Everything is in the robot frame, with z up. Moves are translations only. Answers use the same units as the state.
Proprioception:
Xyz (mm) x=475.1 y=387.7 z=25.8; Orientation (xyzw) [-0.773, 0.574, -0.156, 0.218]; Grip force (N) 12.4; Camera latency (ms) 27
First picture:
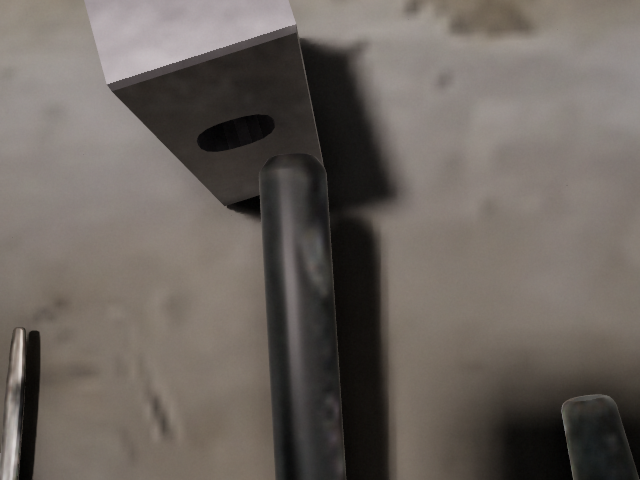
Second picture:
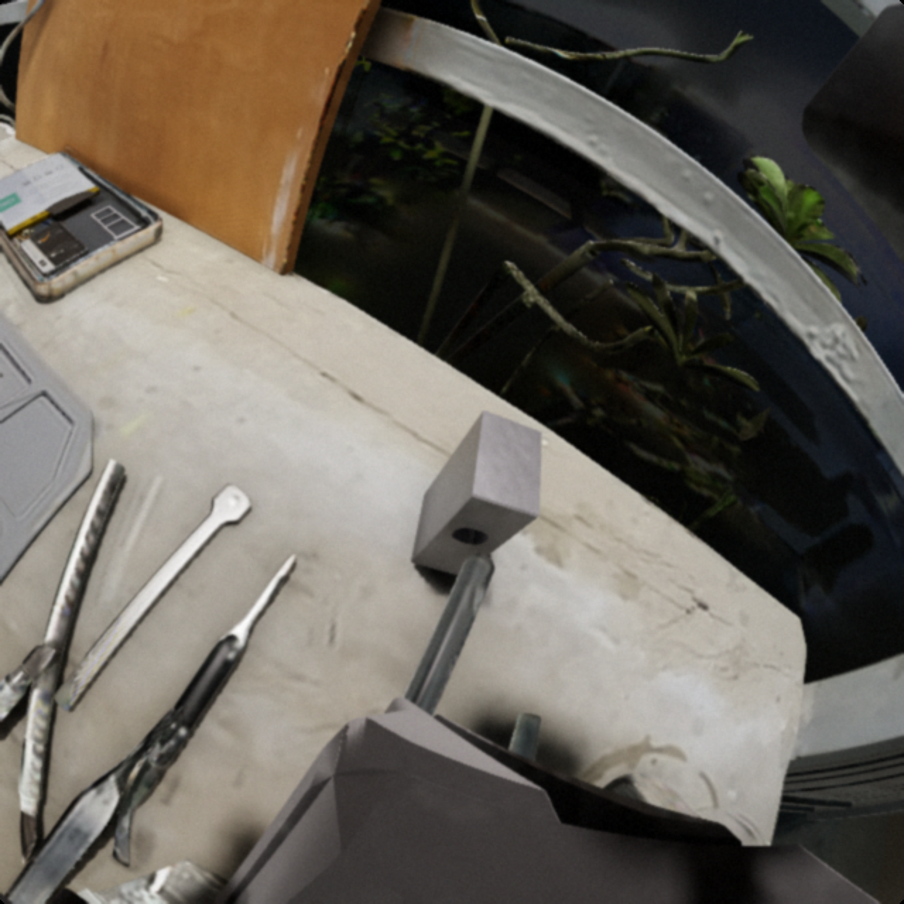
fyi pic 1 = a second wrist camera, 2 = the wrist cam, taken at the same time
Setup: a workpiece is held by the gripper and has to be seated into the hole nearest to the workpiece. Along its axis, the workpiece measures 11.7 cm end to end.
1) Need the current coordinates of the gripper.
x=475.1 y=387.7 z=25.8
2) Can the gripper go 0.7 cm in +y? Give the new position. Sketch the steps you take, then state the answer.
Now at x=475.1 y=387.7 z=25.8
Move by x=0.0 y=7.0 z=0.0
x: 475.1 + 0.0 = 475.1
y: 387.7 + 7.0 = 394.7
z: 25.8 + 0.0 = 25.8
So: x=475.1 y=394.7 z=25.8
